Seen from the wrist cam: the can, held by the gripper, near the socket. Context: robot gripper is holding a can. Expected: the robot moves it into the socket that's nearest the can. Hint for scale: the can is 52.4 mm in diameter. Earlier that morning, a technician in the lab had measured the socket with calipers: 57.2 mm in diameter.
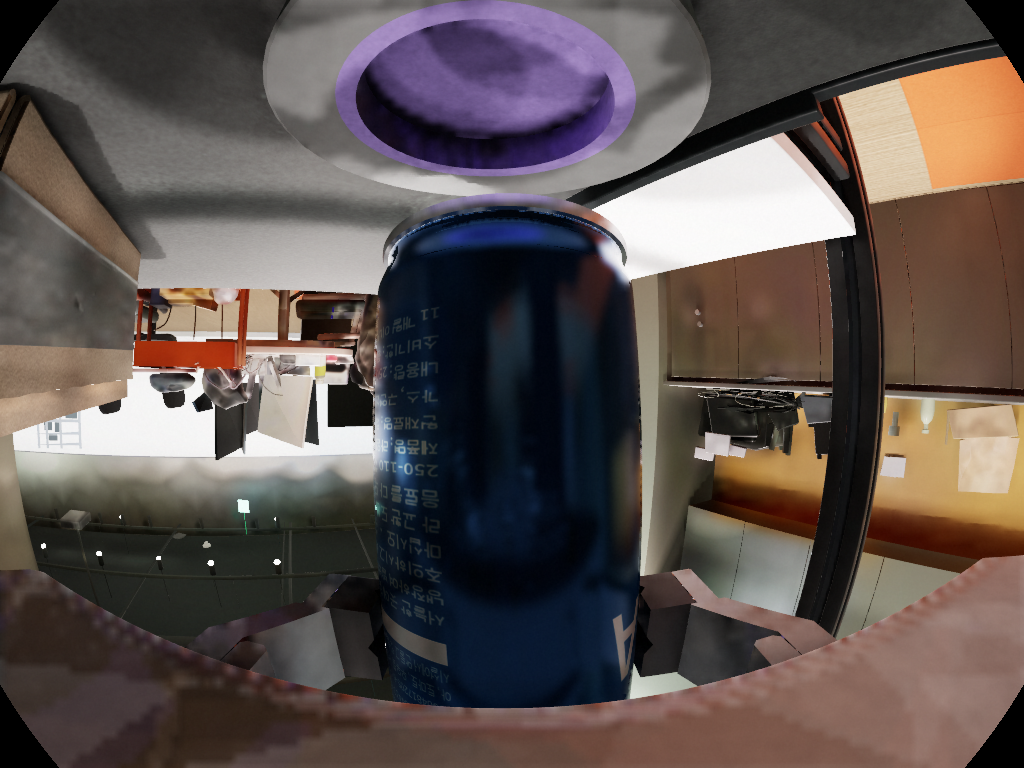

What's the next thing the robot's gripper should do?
Swing the can's rear end 8.1° away from the camera, pivoting on its leading end. Move the can 6 mm left and 7 mm towards the camera. Then guide it straight in.
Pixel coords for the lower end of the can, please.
[505, 257]
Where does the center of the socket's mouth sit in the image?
[484, 111]
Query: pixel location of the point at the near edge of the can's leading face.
[511, 191]
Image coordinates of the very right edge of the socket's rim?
[610, 120]
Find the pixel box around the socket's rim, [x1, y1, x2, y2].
[355, 19, 614, 169]
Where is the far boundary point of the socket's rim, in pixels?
[485, 169]
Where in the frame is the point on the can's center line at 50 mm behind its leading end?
[508, 496]
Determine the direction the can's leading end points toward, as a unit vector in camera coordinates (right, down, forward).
[-0.01, -0.99, 0.12]
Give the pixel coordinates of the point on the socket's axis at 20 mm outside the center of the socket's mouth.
[480, 186]
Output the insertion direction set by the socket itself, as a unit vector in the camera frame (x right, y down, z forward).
[0.02, -1.00, -0.02]
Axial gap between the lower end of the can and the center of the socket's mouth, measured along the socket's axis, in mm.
33 mm
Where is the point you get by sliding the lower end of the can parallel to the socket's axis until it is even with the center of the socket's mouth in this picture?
[507, 129]
